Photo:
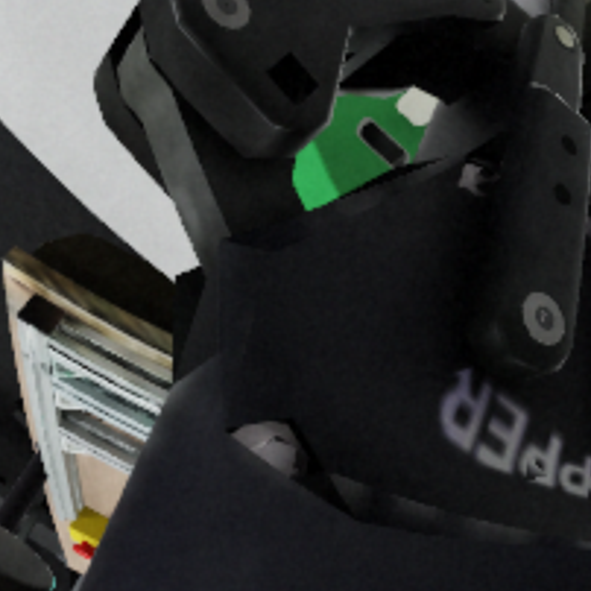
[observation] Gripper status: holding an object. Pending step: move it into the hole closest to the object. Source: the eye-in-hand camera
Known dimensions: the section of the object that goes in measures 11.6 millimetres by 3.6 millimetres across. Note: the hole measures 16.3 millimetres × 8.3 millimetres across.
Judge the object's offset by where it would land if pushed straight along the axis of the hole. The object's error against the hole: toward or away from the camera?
Away

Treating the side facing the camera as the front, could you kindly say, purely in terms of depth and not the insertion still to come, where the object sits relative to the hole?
Behind it

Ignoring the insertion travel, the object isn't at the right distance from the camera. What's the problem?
It's too far from the camera.

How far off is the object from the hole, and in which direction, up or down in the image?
3 mm up

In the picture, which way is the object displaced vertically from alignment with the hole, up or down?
Up

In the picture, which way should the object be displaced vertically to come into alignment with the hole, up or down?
Down
